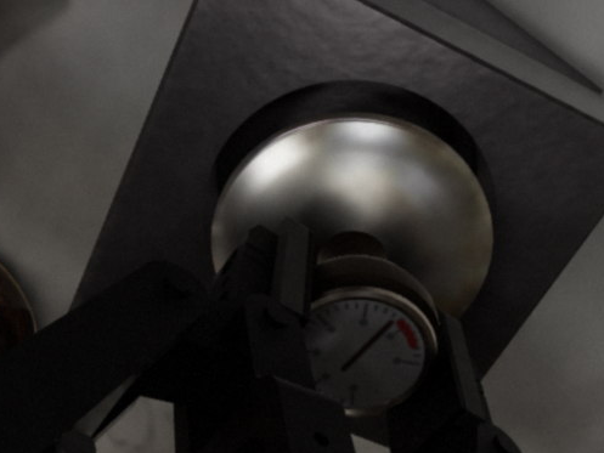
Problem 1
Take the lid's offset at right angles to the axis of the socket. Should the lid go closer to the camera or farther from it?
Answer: Closer
